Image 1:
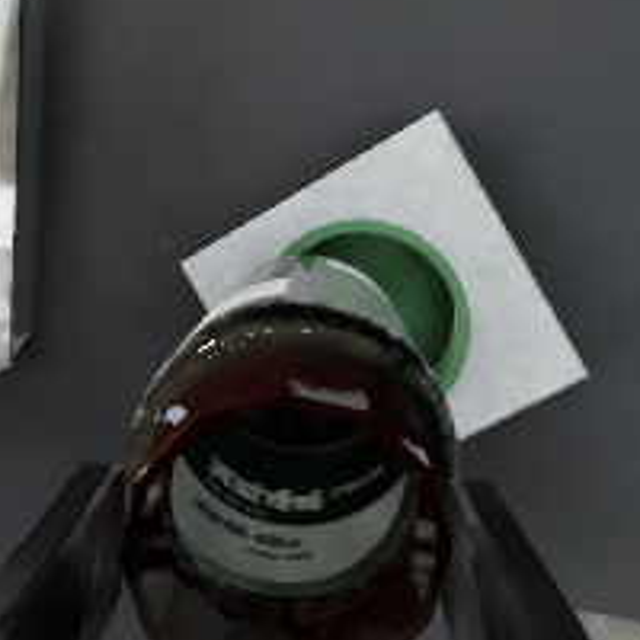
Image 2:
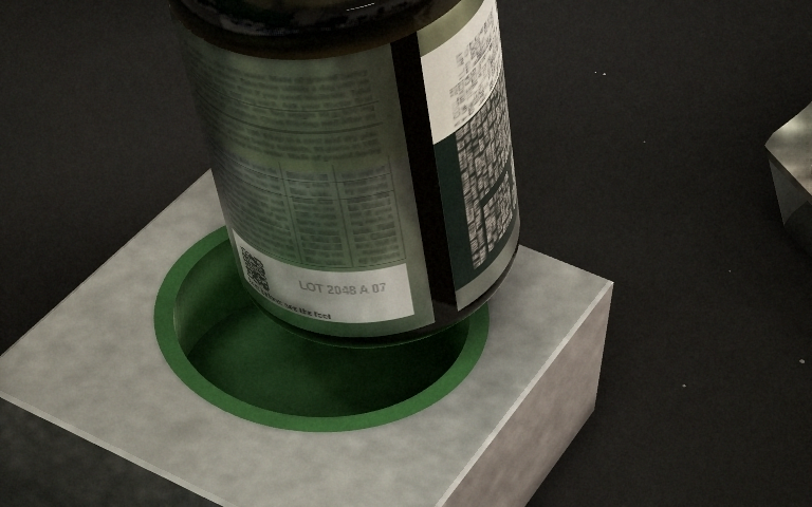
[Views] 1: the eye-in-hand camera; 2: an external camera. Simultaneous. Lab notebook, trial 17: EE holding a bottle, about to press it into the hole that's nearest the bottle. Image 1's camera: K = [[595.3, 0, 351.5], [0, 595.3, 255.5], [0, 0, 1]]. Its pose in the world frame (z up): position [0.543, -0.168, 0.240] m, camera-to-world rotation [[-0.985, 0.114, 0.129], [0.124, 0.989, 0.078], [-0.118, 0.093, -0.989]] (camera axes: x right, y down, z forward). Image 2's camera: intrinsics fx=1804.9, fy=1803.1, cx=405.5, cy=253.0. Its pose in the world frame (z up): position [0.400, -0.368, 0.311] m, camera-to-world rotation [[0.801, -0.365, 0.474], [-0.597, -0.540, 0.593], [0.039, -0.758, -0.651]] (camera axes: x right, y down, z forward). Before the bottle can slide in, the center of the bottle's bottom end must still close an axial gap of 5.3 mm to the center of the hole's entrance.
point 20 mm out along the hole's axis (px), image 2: [323, 241]
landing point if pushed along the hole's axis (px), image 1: [309, 343]
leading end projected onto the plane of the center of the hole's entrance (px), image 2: [379, 270]

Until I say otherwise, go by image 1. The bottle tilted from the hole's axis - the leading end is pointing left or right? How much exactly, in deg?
10 deg left

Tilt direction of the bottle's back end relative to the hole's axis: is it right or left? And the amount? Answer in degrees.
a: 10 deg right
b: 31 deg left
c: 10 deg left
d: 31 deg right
a

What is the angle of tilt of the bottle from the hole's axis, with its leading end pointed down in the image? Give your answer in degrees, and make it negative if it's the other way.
-1
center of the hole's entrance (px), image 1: [360, 327]
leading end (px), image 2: [380, 252]
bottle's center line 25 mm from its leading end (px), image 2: [365, 170]
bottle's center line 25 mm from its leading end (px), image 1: [304, 369]

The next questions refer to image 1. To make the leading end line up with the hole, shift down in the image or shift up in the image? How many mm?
6 mm up

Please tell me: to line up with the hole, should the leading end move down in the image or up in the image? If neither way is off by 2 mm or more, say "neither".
up
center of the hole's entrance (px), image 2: [322, 310]
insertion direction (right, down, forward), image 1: [0.12, -0.09, 0.99]
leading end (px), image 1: [306, 347]

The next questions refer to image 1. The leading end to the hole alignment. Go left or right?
right
